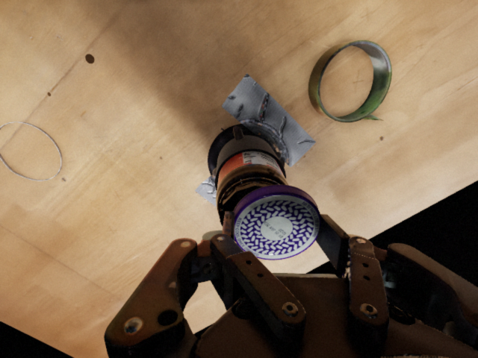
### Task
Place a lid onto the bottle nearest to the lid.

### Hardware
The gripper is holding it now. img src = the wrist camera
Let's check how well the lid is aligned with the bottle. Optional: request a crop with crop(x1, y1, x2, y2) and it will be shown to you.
crop(190, 120, 370, 300)
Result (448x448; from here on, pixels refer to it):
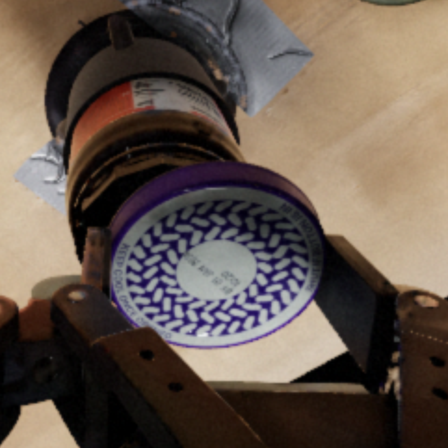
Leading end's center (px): (211, 252)
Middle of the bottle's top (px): (167, 246)
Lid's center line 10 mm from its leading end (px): (217, 274)
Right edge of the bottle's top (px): (258, 227)
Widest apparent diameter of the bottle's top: 183 px
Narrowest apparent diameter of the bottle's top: 151 px
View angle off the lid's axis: 41°
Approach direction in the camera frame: [-0.02, -0.41, 0.91]
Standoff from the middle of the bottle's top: 9.2 mm
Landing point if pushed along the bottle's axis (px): (206, 235)
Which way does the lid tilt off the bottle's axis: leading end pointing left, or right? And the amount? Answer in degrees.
Right, 1°
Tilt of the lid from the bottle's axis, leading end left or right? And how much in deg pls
Right, 1°
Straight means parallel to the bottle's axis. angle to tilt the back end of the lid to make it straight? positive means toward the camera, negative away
+5°
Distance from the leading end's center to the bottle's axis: 13.5 mm
